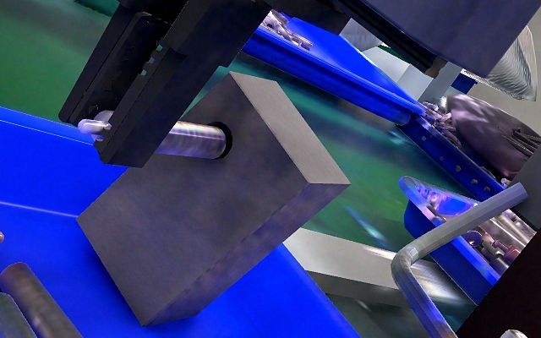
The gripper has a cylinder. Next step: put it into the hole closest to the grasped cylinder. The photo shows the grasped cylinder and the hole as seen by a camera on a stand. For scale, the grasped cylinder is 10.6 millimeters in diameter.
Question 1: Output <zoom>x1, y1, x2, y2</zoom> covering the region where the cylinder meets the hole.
<zoom>140, 80, 250, 190</zoom>
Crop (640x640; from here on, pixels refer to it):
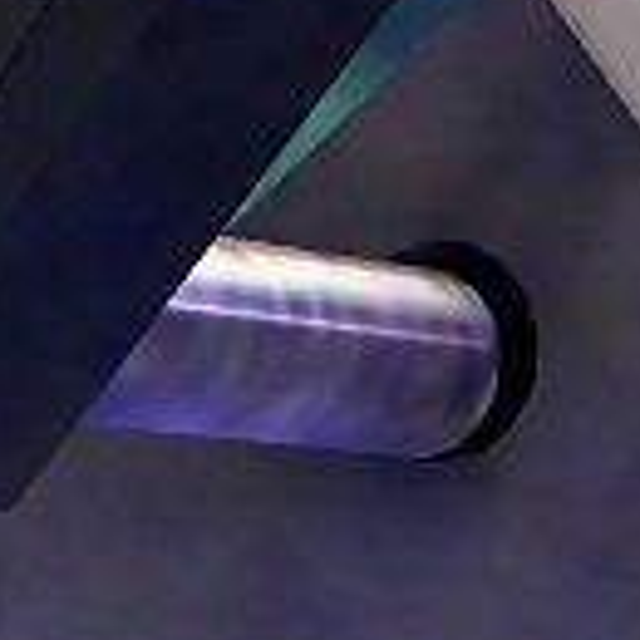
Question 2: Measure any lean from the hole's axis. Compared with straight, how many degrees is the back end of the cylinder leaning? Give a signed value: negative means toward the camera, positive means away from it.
+3°
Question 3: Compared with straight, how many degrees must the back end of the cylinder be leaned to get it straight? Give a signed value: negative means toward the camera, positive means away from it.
-3°
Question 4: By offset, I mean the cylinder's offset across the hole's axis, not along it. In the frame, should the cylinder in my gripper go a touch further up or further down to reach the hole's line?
up
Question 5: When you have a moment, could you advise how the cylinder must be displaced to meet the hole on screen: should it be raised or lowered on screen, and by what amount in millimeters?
Raised, 0.8 mm
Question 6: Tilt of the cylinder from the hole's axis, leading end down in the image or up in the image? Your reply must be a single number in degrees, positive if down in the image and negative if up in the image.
1
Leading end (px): (426, 363)
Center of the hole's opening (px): (440, 351)
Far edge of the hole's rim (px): (343, 342)
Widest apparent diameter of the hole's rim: 225 px
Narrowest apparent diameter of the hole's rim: 192 px
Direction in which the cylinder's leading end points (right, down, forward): [0.50, 0.05, 0.86]
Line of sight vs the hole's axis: 30°
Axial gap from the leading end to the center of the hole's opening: 1.5 mm
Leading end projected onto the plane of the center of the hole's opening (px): (439, 365)
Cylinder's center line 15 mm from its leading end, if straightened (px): (287, 351)
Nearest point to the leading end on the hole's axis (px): (426, 350)
